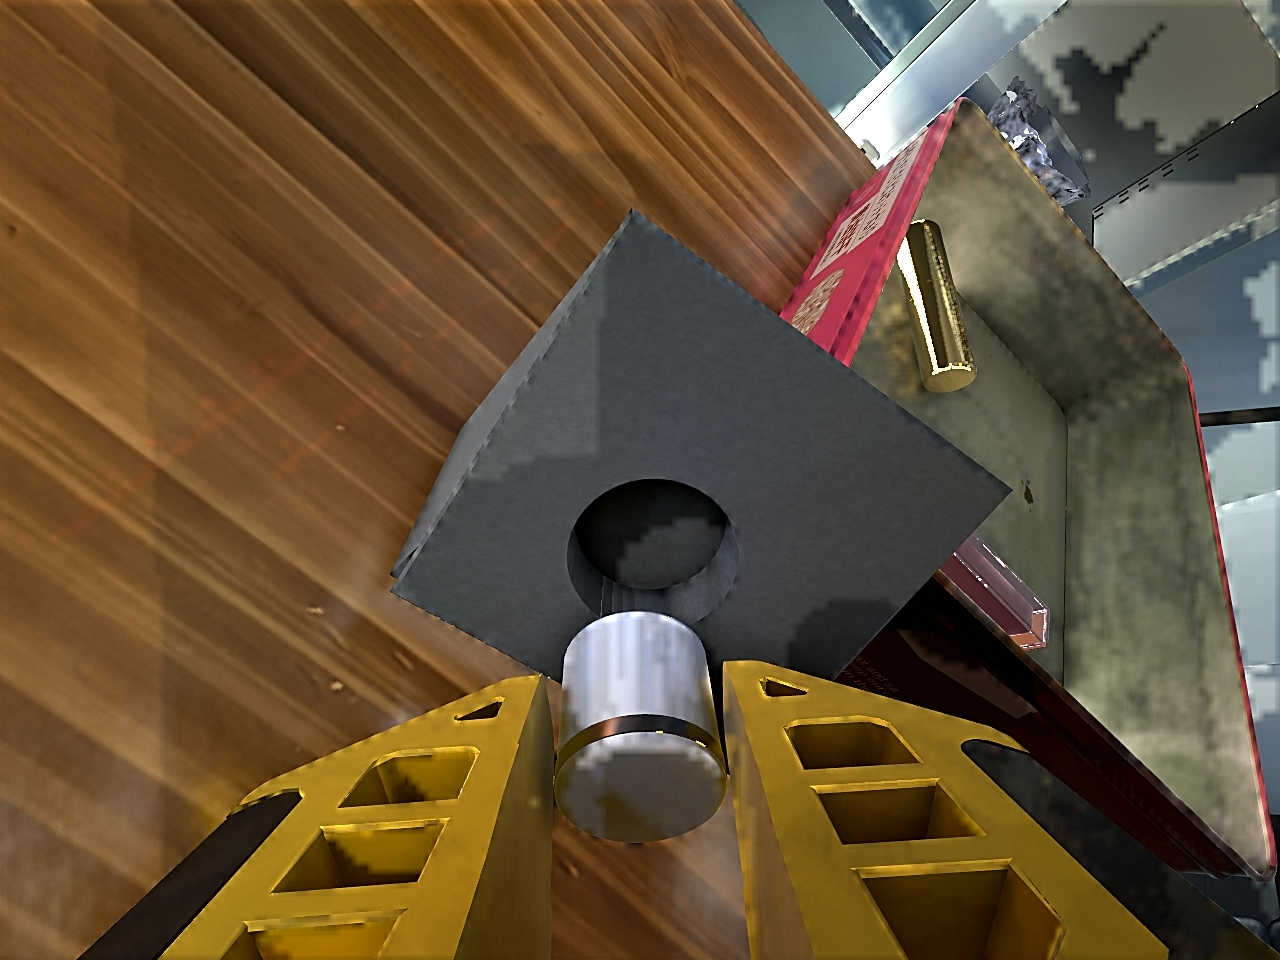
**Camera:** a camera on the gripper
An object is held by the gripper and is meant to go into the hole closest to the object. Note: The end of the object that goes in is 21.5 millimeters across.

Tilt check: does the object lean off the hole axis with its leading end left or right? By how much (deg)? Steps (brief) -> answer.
Leading end at (635, 660)
20 mm back along its center line: (640, 781)
If it were straight, that would be at (636, 758)
The difference has a component of 3.1 px right
At about 7.96 px/mm, that's 3.1 / 7.96 = 0.4 mm
Its back end leans asin(0.4 / 20) = 1° that way, so its leading end points left
Answer: 1 deg left
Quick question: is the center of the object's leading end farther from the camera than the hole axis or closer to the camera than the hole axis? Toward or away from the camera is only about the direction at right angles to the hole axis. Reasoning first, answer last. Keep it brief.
Leading end at (635, 660), hole at (652, 559)
Gap along the axis ≈ 2.7 mm
Pushed straight in, it lands at (634, 650)
Its miss has a component of 90.2 px farther from the camera
Scale that way ≈ 5.7 px/mm
Offset = 90.2 / 5.7 = 15.8 mm
Answer: Farther
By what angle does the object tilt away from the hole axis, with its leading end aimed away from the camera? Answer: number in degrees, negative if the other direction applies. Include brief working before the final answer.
Leading end at (635, 660)
20 mm back along its center line: (640, 781)
If it were straight, that would be at (636, 758)
The difference has a component of 25.5 px farther from the camera
At about 6.22 px/mm, that's 25.5 / 6.22 = 4.1 mm
Its back end leans asin(4.1 / 20) = 12° that way, so its leading end points closer to the camera
Answer: -12
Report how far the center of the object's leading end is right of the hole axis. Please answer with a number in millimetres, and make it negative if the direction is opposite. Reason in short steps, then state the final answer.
Leading end at (635, 660), hole at (652, 559)
Gap along the axis ≈ 2.7 mm
Pushed straight in, it lands at (634, 650)
Its miss has a component of 21.5 px left
Scale that way ≈ 6.56 px/mm
Offset = 21.5 / 6.56 = 3.3 mm
Answer: -3.3
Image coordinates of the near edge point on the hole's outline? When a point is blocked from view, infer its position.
(650, 478)
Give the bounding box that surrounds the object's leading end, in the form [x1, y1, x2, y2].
[564, 608, 704, 707]
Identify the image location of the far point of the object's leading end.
(637, 707)
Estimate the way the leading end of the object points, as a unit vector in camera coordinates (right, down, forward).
[-0.04, -0.53, 0.84]
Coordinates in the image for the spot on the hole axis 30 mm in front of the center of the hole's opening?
(662, 691)
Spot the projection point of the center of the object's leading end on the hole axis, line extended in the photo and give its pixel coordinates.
(653, 567)
